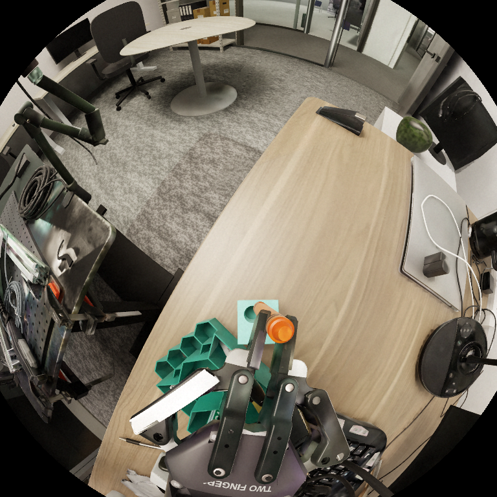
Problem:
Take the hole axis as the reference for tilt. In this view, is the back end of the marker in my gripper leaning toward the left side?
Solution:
No
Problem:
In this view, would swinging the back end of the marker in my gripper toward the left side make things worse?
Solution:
No
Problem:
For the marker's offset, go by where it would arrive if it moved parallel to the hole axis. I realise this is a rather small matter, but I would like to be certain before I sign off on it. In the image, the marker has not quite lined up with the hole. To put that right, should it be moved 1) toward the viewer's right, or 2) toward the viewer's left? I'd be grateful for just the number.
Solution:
2
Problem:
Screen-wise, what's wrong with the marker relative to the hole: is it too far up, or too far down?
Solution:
It's too far up on the screen.
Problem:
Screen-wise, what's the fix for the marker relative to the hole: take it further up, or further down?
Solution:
Take it further down on the screen.
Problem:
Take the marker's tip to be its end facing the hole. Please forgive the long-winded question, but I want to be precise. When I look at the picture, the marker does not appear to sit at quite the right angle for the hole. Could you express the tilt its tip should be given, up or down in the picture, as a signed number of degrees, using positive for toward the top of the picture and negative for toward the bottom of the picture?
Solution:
-3.6°
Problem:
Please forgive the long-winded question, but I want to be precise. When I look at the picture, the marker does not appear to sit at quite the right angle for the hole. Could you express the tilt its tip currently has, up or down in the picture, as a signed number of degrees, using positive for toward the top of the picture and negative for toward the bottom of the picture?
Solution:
+3.6°
